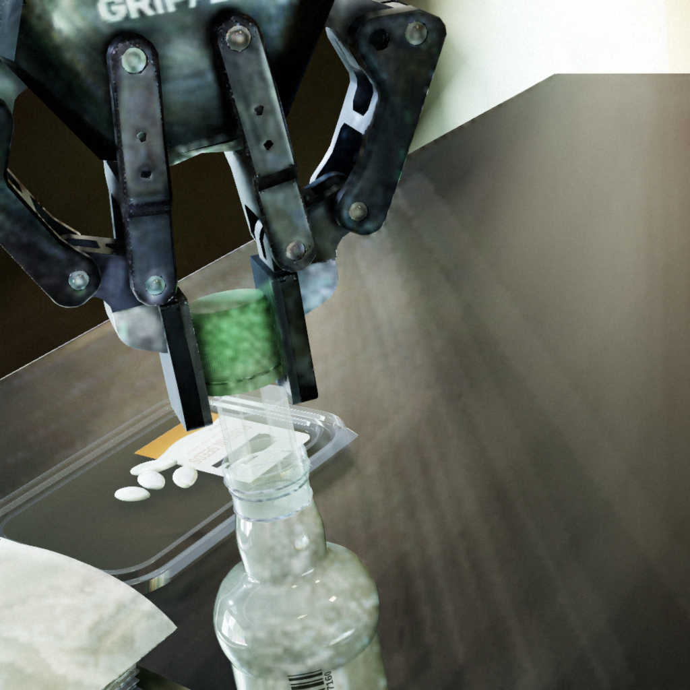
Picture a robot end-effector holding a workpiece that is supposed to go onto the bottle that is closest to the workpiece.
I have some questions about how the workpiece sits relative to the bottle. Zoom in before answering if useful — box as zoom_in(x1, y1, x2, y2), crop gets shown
zoom_in(130, 290, 340, 500)
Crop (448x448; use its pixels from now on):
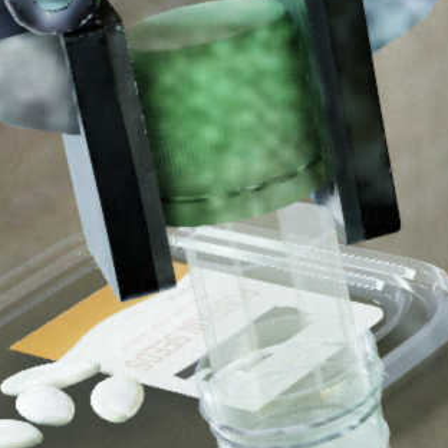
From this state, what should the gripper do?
Swing the workpiece's tail end 6 deg toward the viewer, pivoting on its bottom. Move the workpiece 0.20 cm to the right and 0.43 cm toward the viewer. Then push it straight on.
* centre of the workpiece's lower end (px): (233, 192)
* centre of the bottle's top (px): (258, 235)
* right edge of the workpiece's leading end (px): (328, 172)
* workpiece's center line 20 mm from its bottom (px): (202, 45)
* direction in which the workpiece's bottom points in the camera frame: [0.18, 0.94, 0.28]
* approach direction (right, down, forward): [0.17, 0.91, 0.39]
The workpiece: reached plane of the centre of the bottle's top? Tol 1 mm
no
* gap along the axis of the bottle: 0.46 cm
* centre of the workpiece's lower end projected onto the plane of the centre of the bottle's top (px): (240, 225)
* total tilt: 6 deg
